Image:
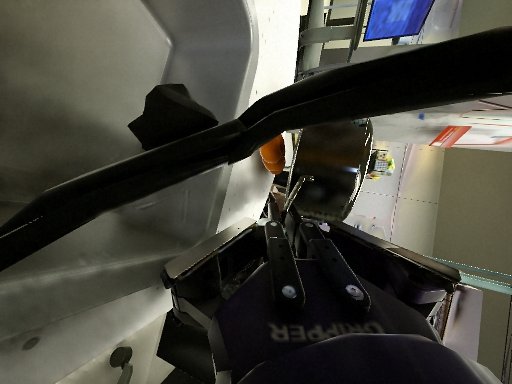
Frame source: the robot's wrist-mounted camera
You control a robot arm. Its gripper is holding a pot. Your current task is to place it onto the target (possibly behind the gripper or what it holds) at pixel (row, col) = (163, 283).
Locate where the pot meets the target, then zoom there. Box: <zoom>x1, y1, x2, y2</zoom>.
<zoom>230, 80, 390, 240</zoom>
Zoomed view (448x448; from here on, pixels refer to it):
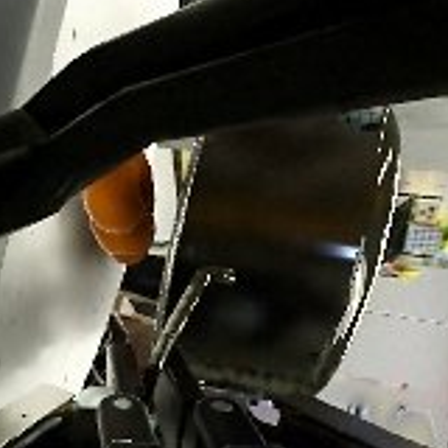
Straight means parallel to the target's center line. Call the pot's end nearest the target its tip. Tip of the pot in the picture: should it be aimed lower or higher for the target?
lower
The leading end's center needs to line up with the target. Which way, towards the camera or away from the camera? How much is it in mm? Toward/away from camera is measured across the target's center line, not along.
Hard to tell from this view: probably between 18.0 mm towards and 8.0 mm away. A closer look or another angle would help.
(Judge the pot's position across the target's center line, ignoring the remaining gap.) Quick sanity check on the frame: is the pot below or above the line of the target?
Above
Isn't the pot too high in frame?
Yes
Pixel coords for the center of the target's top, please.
(149, 233)
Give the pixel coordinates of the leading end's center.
(191, 233)
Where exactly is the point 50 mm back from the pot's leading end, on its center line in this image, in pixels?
(317, 257)
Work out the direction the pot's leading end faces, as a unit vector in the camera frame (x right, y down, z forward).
[-0.93, -0.23, 0.28]
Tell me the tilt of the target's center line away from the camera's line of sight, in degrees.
79°
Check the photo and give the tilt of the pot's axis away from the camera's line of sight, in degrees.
85°
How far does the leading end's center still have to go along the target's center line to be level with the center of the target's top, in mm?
17.4 mm
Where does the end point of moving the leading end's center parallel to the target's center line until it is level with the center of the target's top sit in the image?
(151, 228)
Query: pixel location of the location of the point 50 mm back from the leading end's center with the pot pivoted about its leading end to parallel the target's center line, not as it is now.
(319, 250)
